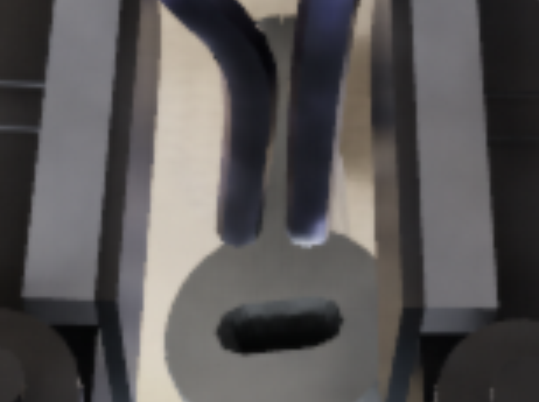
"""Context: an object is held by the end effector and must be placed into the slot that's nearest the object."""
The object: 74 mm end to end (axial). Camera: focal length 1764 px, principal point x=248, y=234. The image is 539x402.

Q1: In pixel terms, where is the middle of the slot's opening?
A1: x=279, y=325
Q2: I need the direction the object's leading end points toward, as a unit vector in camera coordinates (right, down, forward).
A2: [-0.04, 0.48, 0.88]
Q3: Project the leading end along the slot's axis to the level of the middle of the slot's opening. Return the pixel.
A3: x=296, y=298
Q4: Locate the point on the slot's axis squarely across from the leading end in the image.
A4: x=253, y=265
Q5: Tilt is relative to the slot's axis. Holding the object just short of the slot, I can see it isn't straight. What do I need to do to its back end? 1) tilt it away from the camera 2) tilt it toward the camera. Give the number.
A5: 1
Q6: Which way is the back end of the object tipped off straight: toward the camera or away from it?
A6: The back end is tipped toward the camera.
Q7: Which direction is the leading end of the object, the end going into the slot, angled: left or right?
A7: left
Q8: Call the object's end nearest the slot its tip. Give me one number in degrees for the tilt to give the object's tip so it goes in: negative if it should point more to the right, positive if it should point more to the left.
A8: -13.0°
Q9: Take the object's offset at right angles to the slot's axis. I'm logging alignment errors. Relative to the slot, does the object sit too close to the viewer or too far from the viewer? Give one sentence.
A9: It sits too far from the viewer.
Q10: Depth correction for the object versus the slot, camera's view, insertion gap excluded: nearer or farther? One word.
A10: nearer
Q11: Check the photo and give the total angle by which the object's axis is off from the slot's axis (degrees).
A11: 15.4°
